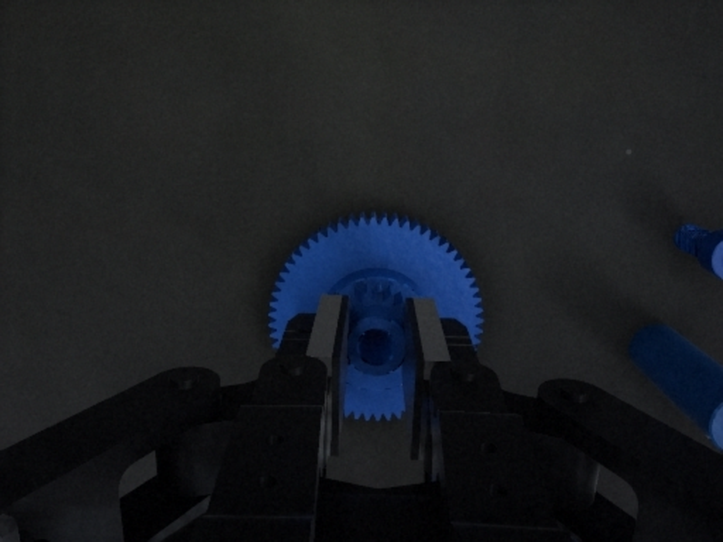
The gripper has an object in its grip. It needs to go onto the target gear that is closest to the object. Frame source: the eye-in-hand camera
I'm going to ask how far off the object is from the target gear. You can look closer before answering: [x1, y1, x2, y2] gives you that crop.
[230, 160, 520, 450]
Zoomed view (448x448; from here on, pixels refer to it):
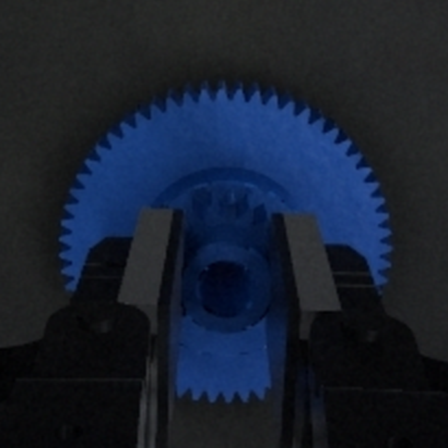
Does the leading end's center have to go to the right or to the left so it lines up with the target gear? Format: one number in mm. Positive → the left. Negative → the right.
-0.2
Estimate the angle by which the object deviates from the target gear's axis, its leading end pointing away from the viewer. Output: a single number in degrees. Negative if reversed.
+1
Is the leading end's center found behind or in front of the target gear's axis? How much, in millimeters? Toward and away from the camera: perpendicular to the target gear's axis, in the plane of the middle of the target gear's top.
in front, 4.5 mm
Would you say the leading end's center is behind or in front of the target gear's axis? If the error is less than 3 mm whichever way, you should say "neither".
in front
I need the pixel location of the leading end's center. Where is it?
(224, 249)
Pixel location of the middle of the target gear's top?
(225, 271)
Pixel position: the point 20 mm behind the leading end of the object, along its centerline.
(226, 288)
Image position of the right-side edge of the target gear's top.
(320, 269)
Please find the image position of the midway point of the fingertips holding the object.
(226, 285)
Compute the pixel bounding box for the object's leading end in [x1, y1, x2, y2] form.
[161, 189, 286, 308]
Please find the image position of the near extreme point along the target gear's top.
(223, 180)
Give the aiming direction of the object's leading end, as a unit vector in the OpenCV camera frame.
[0.00, -0.23, 0.97]
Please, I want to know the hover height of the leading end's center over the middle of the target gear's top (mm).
1.5 mm
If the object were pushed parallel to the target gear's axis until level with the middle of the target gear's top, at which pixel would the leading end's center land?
(224, 247)
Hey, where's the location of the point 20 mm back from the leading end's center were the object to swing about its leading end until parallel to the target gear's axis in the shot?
(225, 291)
